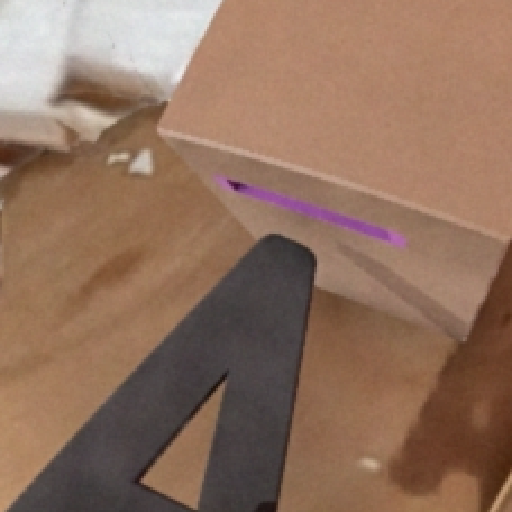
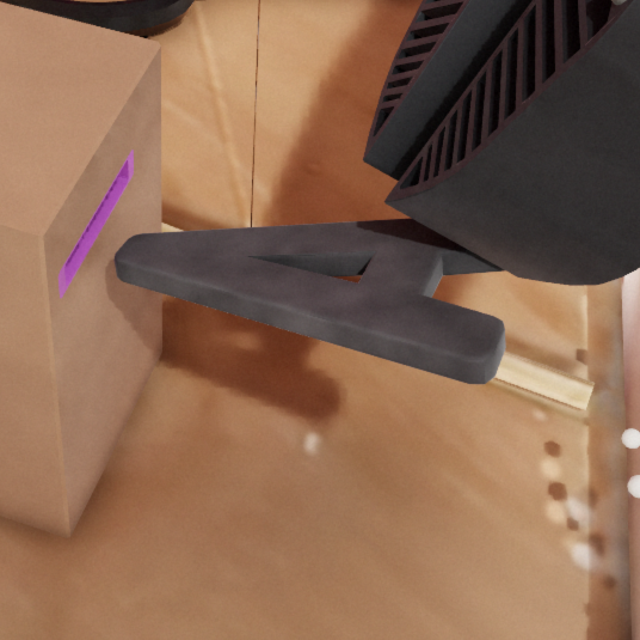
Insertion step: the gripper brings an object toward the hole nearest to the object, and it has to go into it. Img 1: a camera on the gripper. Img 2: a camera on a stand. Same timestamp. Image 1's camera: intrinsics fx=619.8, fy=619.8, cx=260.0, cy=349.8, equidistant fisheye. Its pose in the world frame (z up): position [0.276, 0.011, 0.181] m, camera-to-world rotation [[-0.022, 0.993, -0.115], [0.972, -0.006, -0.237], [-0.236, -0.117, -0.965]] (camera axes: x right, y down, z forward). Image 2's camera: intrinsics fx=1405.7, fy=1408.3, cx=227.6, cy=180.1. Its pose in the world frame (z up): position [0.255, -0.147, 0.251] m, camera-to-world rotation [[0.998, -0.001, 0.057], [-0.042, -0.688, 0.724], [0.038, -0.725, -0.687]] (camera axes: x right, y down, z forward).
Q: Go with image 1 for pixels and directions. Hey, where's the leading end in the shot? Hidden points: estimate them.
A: (292, 245)

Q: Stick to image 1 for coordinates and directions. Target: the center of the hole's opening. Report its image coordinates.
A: (306, 209)

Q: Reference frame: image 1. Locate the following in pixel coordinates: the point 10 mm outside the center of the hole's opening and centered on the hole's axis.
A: (277, 278)

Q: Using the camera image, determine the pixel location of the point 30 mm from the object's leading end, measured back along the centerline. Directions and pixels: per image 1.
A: (192, 444)

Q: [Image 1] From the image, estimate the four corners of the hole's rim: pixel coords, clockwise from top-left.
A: (224, 178), (388, 231), (391, 242), (234, 191)

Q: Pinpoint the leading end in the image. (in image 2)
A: (122, 256)

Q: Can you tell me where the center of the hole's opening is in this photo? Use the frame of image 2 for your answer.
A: (98, 221)

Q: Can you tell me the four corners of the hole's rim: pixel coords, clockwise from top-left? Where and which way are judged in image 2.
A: (128, 158), (128, 180), (66, 288), (64, 266)

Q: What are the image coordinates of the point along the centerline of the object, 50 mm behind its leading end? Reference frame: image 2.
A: (459, 287)

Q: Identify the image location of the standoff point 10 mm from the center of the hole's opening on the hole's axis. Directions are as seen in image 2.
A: (162, 239)

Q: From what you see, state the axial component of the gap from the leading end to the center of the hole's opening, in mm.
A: 4.3 mm

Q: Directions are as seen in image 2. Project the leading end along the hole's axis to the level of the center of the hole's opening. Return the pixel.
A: (95, 248)

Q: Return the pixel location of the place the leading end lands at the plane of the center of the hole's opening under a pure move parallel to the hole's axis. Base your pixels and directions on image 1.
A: (304, 217)

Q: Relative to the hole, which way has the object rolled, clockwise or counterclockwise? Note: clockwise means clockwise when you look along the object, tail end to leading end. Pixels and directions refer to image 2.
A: Clockwise

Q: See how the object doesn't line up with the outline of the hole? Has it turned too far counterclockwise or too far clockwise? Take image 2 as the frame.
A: clockwise

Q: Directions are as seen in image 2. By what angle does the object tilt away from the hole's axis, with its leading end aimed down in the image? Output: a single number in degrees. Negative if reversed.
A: 10

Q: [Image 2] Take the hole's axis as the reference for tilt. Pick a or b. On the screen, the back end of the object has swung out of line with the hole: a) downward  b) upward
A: b

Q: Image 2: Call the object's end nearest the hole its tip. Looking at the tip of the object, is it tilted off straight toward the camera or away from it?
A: Away

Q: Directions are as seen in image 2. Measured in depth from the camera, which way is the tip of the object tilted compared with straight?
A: Away from the camera

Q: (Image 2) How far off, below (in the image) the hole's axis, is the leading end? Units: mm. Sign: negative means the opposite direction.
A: 3.9

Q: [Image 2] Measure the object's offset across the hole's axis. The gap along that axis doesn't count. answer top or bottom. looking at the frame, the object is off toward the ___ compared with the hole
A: bottom

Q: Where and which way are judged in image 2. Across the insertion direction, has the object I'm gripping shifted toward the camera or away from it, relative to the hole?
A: It has shifted away from the camera.

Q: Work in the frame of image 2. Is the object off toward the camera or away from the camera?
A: away from the camera
